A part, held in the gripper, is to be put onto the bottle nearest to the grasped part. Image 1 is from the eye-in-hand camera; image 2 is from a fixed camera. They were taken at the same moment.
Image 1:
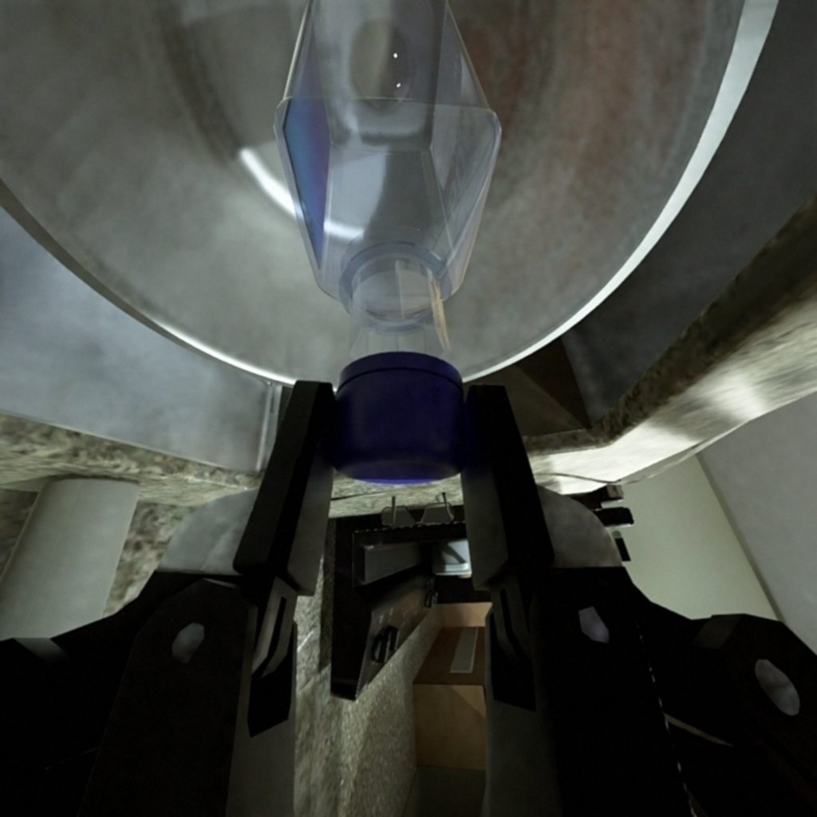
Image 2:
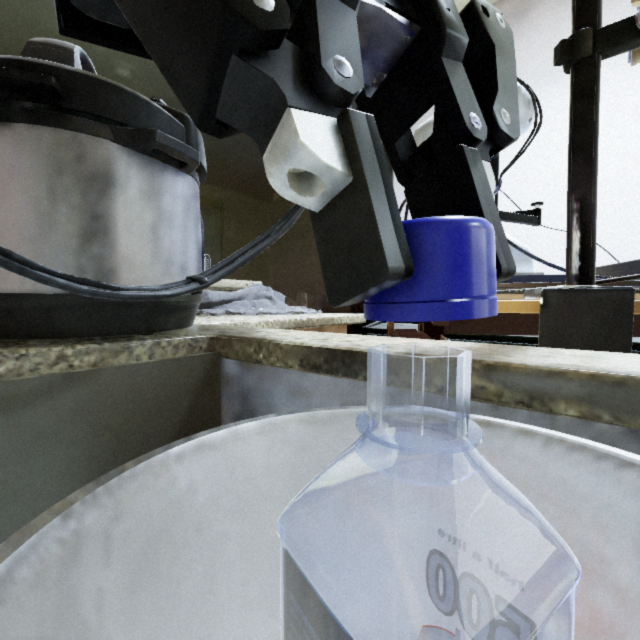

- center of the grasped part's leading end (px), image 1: (400, 388)
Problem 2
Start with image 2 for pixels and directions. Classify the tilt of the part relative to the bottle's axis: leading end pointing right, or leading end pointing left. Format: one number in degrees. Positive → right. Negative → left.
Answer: 3
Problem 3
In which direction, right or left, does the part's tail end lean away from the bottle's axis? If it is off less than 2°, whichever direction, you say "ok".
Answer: left
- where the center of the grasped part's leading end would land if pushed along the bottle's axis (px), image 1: (398, 359)
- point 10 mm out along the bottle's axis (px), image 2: (418, 311)
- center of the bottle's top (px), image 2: (418, 349)
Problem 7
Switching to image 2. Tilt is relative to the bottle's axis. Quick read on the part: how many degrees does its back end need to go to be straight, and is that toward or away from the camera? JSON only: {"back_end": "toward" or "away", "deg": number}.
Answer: {"back_end": "away", "deg": 2}
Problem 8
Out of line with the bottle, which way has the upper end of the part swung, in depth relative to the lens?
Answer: Toward the lens
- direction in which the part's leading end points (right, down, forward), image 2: [0.06, 1.00, 0.08]
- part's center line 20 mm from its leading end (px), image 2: (424, 235)
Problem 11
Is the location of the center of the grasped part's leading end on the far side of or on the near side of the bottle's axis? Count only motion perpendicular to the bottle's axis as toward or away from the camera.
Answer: near side
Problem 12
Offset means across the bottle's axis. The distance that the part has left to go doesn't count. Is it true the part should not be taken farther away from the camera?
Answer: No
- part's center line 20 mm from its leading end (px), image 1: (400, 465)
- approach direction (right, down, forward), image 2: [0.00, 1.00, 0.05]
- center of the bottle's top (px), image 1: (400, 352)
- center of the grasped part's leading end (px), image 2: (426, 315)
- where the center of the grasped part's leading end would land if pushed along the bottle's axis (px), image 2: (426, 350)
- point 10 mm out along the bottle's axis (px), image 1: (402, 386)
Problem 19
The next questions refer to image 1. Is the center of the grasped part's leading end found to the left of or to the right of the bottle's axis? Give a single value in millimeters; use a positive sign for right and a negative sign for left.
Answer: -0.6
